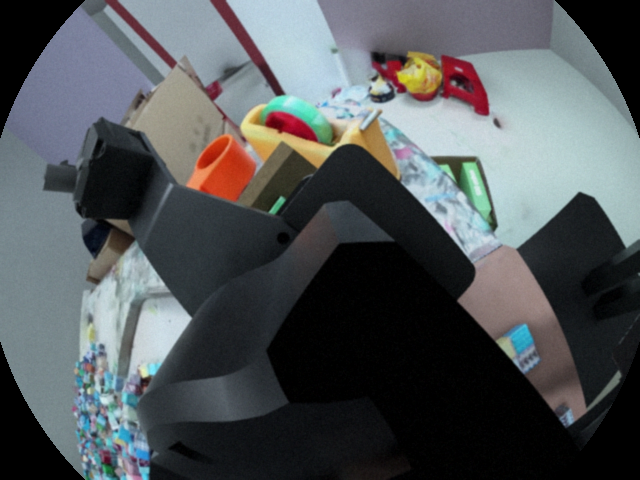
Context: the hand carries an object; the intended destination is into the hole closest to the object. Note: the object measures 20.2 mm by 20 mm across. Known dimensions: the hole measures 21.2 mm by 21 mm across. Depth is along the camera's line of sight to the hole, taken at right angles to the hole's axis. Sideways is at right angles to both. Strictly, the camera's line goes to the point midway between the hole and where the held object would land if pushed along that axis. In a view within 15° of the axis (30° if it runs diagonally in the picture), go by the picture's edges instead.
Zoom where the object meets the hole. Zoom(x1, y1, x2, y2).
zoom(240, 160, 340, 260)
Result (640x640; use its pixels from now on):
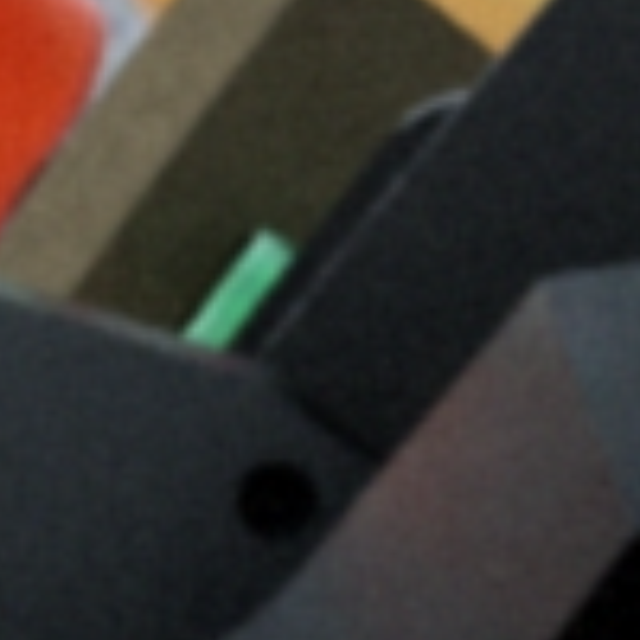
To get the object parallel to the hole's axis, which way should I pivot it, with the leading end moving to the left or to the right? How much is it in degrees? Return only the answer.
4° right
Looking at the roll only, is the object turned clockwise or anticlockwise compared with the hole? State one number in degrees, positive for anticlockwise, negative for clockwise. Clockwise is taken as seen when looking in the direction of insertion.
1
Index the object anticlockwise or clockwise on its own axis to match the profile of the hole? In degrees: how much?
1° clockwise
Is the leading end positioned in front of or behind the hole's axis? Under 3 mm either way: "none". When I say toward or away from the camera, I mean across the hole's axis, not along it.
in front
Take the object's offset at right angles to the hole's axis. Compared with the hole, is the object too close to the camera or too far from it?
Too close
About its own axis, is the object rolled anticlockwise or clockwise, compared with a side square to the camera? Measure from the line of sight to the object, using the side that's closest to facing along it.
anticlockwise
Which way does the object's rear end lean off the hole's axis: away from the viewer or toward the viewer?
away
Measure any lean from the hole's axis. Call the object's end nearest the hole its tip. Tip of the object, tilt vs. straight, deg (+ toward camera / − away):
14°
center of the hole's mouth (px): [249, 328]
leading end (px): [255, 312]
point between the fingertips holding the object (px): [475, 516]
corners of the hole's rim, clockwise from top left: [243, 234], [350, 291], [254, 414], [143, 368]
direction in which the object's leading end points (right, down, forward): [-0.68, -0.66, 0.32]
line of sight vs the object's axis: 59°
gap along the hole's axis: 8 mm
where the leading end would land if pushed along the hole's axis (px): [226, 277]
